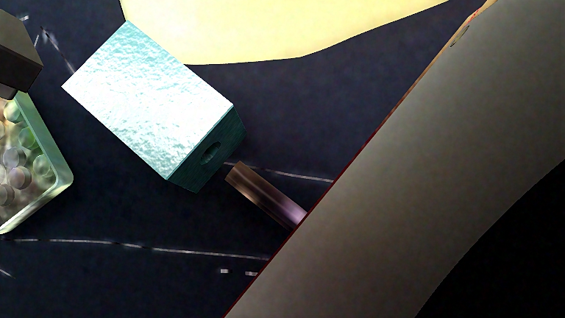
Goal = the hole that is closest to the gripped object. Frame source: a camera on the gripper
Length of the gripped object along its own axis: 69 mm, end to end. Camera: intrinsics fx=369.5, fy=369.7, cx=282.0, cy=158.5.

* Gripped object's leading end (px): (232, 170)
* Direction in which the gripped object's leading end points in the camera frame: [-0.79, -0.62, 0.01]
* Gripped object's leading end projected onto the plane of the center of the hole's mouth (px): (208, 150)
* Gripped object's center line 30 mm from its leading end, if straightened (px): (286, 216)

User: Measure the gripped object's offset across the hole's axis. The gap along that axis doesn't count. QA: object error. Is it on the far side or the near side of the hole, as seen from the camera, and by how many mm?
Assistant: Near side, 5 mm

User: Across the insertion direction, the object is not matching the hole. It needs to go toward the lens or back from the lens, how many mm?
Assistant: Back from the lens, 5 mm.

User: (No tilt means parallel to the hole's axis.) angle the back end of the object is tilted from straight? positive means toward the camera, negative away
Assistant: -9.5°

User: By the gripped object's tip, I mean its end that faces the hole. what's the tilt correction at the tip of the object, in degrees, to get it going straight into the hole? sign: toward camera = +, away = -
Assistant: -9.5°
